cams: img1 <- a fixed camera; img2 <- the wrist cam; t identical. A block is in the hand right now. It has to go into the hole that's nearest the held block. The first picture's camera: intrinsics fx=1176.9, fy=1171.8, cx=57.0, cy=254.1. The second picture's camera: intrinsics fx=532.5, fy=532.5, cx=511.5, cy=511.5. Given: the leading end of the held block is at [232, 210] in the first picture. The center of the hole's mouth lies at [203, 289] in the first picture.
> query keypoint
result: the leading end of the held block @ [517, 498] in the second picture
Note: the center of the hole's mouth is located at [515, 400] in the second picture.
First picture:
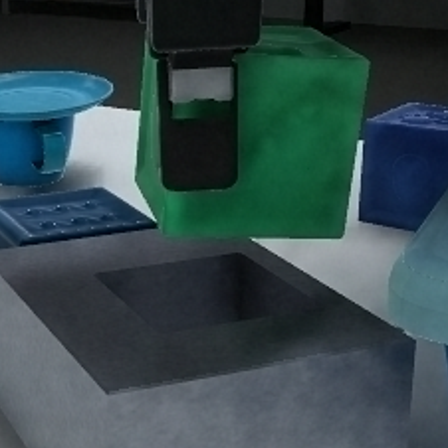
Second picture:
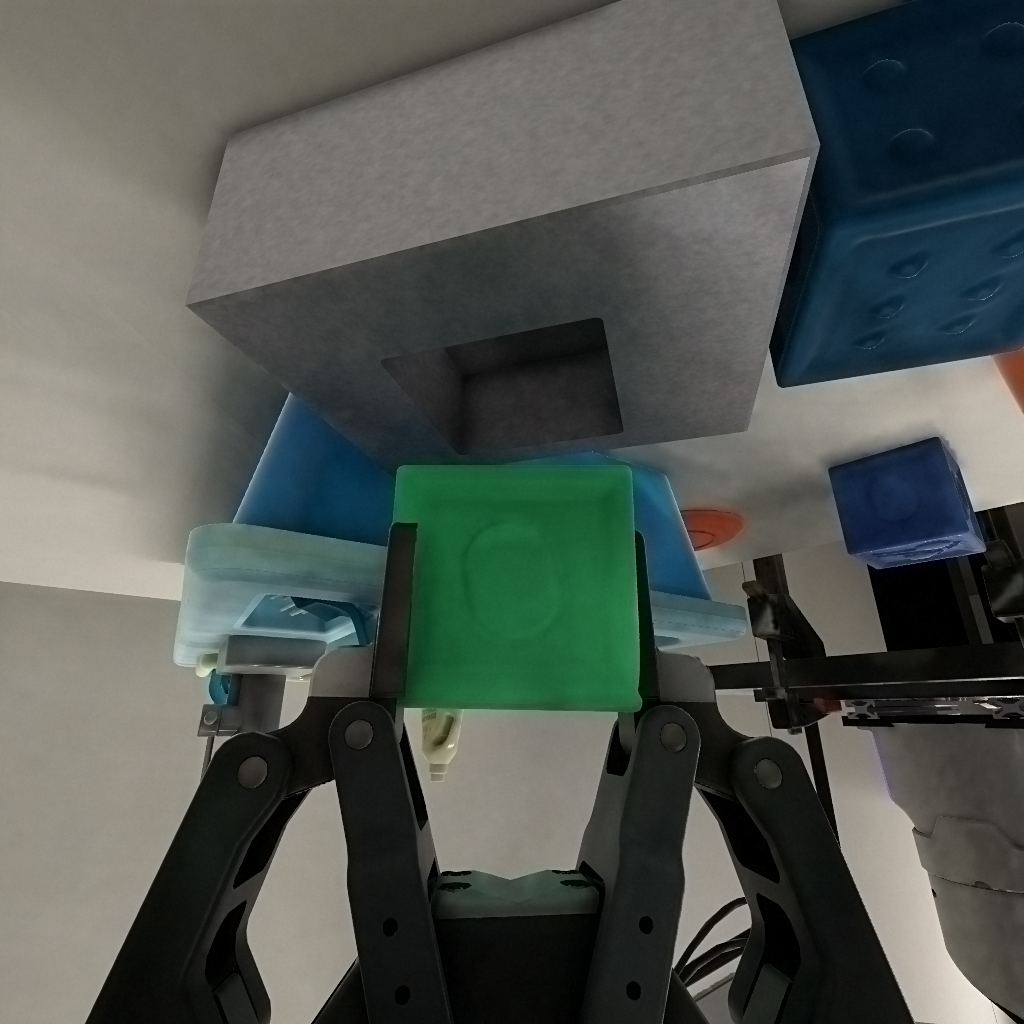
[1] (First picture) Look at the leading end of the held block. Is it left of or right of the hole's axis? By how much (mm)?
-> Right, 9 mm
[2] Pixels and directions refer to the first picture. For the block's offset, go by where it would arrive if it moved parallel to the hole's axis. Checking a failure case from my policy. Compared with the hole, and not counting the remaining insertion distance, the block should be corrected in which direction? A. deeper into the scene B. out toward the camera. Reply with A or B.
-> B
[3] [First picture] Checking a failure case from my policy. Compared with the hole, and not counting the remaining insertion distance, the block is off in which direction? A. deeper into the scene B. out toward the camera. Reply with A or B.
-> A
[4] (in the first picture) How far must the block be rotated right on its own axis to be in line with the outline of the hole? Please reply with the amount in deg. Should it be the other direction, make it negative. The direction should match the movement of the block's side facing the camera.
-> 14
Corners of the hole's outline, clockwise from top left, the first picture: [91, 273], [240, 252], [325, 307], [159, 334]
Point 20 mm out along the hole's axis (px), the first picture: [204, 229]
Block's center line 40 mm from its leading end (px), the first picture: [246, 83]
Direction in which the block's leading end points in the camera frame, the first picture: [-0.05, 0.94, 0.35]
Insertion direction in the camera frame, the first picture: [0.03, 0.94, 0.33]
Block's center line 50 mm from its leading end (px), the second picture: [514, 687]
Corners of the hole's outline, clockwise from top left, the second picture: [377, 360], [602, 316], [624, 432], [459, 455]
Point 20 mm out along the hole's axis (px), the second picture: [516, 465]
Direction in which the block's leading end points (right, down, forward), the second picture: [0.02, -0.96, 0.28]
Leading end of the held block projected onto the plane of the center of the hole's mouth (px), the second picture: [516, 417]
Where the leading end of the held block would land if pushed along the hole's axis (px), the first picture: [231, 288]
